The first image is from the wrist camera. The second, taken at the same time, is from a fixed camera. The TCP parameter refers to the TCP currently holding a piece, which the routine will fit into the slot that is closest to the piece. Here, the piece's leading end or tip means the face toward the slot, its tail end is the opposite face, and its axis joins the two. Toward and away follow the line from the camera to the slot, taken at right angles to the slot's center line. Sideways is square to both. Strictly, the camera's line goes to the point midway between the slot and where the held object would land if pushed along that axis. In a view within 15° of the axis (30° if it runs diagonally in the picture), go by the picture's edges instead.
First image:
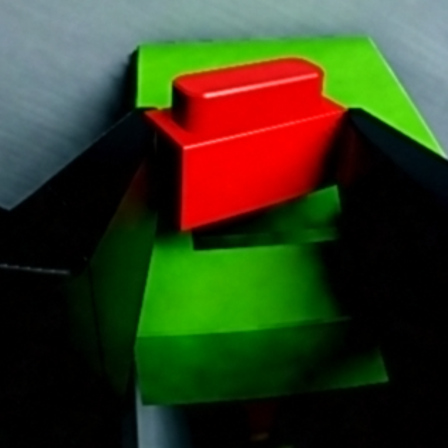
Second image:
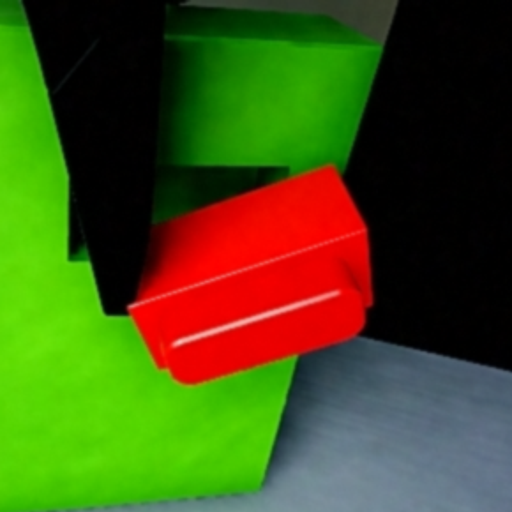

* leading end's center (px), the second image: (233, 237)
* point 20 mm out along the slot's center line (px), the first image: (291, 124)
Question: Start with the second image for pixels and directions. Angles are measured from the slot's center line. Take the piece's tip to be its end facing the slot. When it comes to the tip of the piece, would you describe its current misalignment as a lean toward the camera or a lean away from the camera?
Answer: Toward
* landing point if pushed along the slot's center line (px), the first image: (242, 212)
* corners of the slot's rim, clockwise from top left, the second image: (68, 163), (290, 166), (270, 258), (67, 262)
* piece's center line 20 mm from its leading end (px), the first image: (249, 84)
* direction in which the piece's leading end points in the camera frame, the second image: [-0.13, -0.74, 0.66]
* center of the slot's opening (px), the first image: (283, 212)
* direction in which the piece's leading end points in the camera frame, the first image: [-0.02, 0.94, 0.34]
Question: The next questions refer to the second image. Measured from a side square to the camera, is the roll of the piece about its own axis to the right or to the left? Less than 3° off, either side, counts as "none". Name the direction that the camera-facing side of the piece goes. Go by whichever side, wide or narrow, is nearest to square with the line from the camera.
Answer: none
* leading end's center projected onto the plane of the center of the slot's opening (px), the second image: (222, 220)
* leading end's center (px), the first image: (243, 188)
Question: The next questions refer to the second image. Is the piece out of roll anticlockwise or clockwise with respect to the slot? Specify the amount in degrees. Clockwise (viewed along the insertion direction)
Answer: anticlockwise, 24.2°
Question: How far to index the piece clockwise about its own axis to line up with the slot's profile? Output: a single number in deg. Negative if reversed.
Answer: 24.2
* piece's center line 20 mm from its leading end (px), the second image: (264, 330)
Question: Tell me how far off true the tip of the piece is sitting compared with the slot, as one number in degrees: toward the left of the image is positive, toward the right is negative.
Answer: -7.2°
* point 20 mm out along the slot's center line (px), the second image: (209, 282)
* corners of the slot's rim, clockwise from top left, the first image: (188, 189), (359, 178), (383, 235), (193, 250)
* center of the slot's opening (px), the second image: (177, 215)
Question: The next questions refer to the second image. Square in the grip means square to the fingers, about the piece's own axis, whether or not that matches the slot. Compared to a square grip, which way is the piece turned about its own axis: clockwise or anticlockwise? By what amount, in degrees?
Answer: anticlockwise, 27.8°
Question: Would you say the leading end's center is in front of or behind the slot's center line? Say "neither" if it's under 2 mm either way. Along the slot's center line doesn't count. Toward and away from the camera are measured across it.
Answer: behind
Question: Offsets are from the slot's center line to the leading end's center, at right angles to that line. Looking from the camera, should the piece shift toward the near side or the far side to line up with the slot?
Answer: Near side
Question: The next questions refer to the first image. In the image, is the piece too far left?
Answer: Yes
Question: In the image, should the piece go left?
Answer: No
